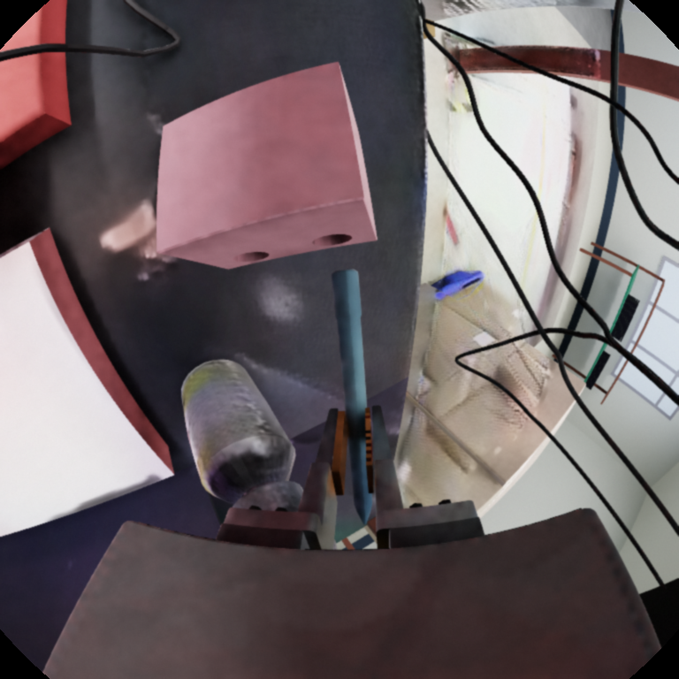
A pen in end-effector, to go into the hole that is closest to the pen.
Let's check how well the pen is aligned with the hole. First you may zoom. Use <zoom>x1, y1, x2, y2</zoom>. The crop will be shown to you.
<zoom>230, 210, 390, 370</zoom>
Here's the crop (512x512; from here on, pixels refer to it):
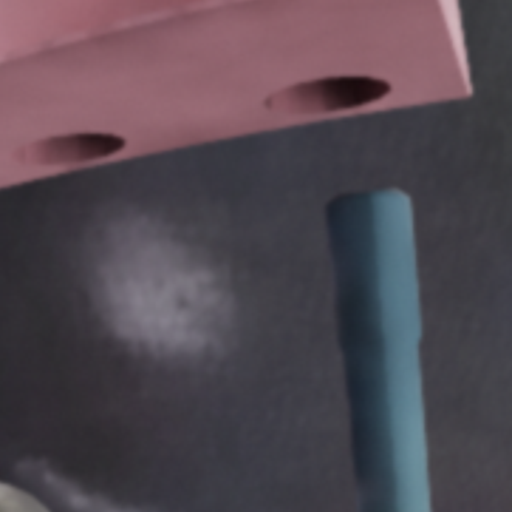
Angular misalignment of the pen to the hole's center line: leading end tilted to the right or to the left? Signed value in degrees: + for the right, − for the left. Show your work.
Leading end at x=366, y=191
30 mm back along its center line: x=386, y=419
If it were straight, that would be at x=396, y=424
The difference has a component of 8.8 px to the left
At about 7.67 px/mm, that's 8.8 / 7.67 = 1.1 mm
Its back end leans asin(1.1 / 30) = 2° that way, so its leading end points to the right
=> 2
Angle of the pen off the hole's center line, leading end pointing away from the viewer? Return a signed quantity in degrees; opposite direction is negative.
-9
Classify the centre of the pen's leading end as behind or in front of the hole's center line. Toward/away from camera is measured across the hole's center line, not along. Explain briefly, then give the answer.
Leading end at x=366, y=191, hole at x=327, y=95
Gap along the axis ≈ 10.8 mm
Pushed straight in, it lands at x=355, y=110
Its miss has a component of 18.2 px away from the viewer
Scale that way ≈ 2.0 px/mm
Offset = 18.2 / 2.0 = 9.1 mm
=> behind
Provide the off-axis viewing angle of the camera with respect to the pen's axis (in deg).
90 deg
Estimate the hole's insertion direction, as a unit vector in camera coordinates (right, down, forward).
[-0.13, -0.99, -0.06]
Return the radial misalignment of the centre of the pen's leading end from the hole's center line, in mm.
9.6 mm
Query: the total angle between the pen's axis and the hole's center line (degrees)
9 deg
